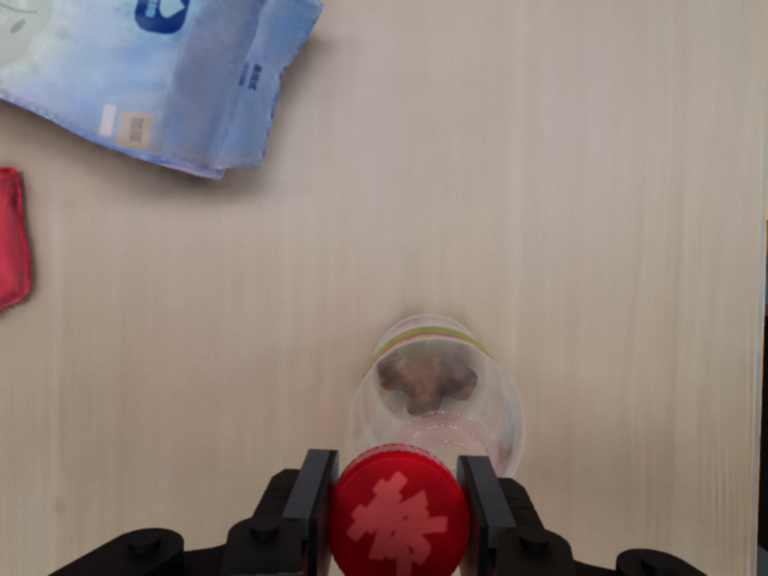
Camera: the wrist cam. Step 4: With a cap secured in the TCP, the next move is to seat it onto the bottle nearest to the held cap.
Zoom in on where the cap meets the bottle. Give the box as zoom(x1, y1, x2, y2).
zoom(220, 206, 590, 576)
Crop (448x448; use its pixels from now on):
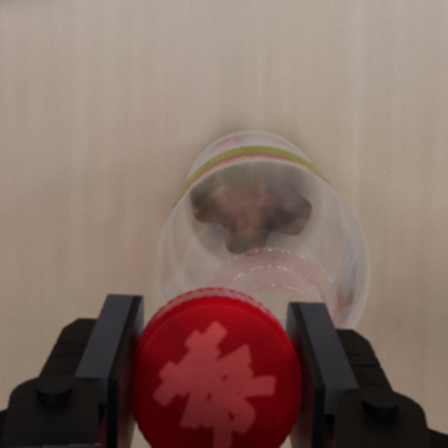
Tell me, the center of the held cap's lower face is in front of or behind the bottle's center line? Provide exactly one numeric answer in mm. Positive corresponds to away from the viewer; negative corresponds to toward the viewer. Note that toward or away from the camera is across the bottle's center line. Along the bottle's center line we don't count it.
-1
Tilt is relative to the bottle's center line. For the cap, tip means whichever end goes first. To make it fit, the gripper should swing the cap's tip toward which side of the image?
Right
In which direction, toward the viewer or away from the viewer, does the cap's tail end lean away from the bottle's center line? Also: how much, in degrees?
Toward, 10°
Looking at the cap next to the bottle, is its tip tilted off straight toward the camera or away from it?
Its tip is tilted off away from the camera.
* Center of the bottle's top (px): (273, 344)
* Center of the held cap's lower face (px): (213, 368)
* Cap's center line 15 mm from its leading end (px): (214, 386)
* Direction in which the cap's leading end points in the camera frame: [0.01, 0.15, 0.99]
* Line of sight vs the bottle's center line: 19°
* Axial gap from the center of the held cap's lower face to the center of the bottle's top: 15 mm
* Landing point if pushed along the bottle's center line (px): (216, 341)
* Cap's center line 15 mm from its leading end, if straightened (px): (210, 402)
